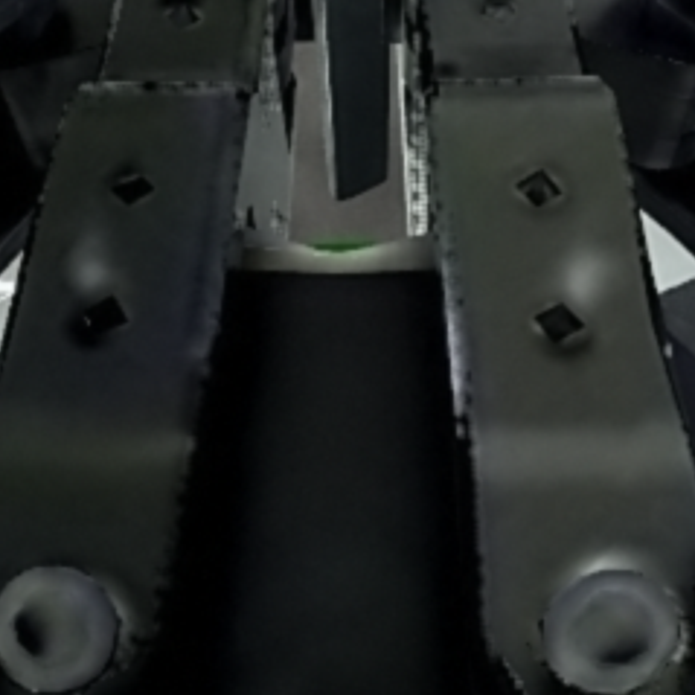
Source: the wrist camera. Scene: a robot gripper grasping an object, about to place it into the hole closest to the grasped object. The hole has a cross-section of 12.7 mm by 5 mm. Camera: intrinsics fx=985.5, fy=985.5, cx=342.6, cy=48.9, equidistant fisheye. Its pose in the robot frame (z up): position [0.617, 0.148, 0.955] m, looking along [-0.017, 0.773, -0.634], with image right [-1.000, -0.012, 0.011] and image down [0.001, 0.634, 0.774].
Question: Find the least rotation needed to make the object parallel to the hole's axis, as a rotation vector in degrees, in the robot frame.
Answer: [-5, 0, -1]
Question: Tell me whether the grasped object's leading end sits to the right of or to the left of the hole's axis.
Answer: right
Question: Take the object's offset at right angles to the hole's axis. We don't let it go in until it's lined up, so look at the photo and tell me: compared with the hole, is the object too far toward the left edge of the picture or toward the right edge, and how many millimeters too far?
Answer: Toward the right edge, 4 mm
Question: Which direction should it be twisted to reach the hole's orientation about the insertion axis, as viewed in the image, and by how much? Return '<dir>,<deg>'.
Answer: clockwise,26
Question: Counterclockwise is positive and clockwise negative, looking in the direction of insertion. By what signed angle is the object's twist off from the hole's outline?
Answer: +26°
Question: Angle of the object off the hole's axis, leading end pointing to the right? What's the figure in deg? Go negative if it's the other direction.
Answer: 1
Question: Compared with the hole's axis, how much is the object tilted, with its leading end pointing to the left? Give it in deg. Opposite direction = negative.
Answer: -1
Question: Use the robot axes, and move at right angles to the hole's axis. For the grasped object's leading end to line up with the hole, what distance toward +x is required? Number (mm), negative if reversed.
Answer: 4
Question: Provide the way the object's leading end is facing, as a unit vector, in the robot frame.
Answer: [-0.05, 1.00, 0.08]
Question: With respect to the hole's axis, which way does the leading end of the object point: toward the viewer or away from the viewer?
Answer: toward
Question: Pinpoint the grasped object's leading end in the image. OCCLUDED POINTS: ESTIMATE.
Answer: (359, 187)
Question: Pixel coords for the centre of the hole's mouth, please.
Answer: (342, 254)
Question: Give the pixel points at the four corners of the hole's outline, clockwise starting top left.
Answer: (312, 245), (372, 243), (373, 264), (312, 266)
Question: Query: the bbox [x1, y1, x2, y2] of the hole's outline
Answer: [312, 243, 373, 266]
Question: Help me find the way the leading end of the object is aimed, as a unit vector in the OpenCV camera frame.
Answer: [0.04, 0.69, 0.72]
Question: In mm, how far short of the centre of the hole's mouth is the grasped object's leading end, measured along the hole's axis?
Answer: 28 mm
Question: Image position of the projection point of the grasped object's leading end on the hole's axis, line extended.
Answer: (338, 186)
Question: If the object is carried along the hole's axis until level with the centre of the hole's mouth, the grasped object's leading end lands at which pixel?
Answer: (360, 255)
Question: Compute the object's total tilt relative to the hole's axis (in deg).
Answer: 5
